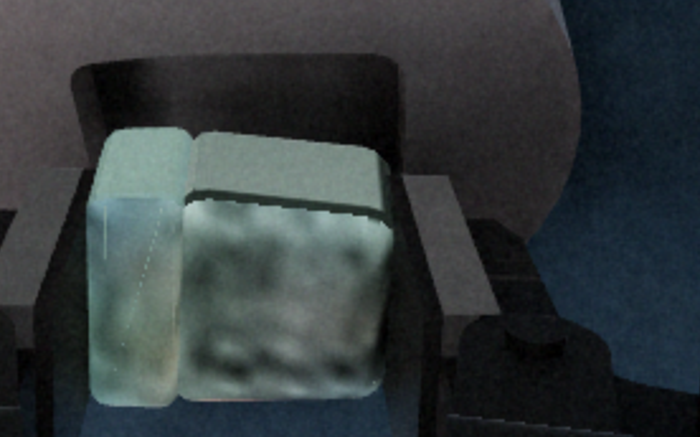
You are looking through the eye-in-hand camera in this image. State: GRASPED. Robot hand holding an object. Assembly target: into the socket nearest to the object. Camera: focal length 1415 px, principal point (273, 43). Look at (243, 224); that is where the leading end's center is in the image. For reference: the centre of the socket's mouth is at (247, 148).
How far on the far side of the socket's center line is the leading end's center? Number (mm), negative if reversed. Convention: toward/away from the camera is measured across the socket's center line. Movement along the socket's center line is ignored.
6
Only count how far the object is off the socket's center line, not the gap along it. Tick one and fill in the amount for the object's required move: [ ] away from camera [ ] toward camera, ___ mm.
Toward camera, 6 mm
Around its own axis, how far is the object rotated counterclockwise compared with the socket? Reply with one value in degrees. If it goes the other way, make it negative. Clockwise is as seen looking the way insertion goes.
-7.6
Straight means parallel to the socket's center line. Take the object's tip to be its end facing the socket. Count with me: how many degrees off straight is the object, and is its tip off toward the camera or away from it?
21.4 degrees, away from the camera.
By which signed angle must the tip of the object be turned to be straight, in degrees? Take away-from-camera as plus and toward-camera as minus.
-21.4°
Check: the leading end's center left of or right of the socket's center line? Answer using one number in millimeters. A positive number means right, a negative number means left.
0
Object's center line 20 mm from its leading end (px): (241, 310)
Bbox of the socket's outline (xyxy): [70, 53, 405, 242]
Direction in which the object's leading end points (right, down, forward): [-0.01, -0.32, 0.95]
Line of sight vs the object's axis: 26.1°
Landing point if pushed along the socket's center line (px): (244, 182)
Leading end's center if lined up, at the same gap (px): (246, 190)
